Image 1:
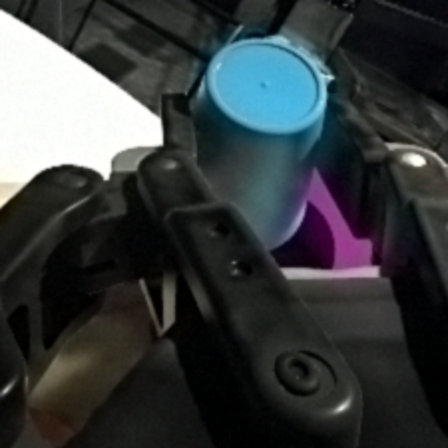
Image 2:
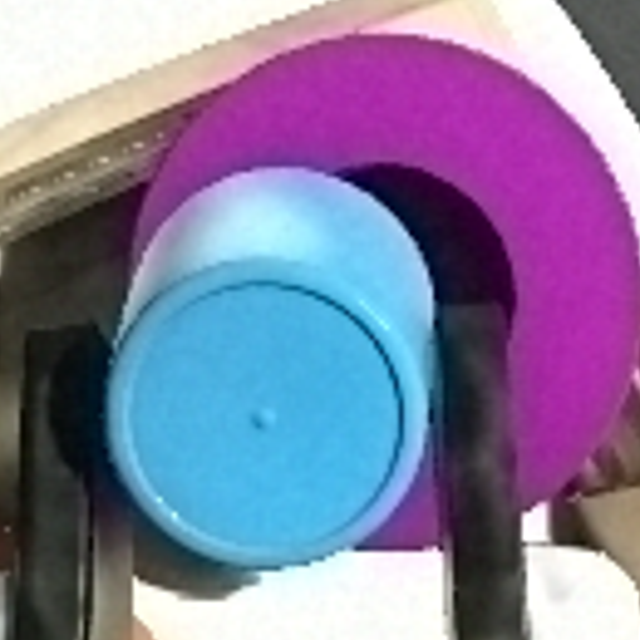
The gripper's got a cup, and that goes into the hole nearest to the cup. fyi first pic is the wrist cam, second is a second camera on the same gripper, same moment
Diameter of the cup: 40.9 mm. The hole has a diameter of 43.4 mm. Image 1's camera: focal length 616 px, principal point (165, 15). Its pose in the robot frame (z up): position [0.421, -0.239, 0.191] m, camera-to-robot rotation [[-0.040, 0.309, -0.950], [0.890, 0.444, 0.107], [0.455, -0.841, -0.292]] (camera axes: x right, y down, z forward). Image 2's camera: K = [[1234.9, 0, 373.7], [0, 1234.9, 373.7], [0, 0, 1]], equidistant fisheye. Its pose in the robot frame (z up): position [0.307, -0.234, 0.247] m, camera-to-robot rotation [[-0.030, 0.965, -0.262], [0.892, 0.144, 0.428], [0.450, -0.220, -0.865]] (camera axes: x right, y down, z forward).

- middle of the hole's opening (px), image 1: (269, 242)
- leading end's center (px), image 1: (238, 190)
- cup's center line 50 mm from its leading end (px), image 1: (263, 90)
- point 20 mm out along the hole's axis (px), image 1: (269, 212)
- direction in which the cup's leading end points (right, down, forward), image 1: [-0.04, 0.70, 0.71]
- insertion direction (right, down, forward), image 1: [0.12, 0.73, 0.67]
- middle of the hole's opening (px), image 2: (379, 299)
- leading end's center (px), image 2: (282, 320)
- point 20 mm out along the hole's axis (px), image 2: (363, 313)
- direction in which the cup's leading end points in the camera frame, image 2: [-0.04, -0.22, 0.98]
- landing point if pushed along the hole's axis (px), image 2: (322, 295)
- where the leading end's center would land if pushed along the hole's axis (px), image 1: (242, 242)

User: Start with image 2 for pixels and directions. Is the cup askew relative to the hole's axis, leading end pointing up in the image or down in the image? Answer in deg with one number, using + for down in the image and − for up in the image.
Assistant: -3.0

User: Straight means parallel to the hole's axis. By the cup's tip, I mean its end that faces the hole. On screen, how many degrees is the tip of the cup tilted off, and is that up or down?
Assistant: 3.0°, up

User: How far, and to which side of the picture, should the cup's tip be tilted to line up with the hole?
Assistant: 9.1° to the right

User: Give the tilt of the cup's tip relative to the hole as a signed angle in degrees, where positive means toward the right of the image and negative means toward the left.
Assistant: -9.1°

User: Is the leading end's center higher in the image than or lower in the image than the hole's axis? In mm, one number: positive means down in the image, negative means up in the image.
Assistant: -1

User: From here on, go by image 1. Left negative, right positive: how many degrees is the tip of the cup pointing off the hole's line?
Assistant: -9.3°

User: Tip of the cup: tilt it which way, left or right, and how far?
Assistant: 9.3° to the right
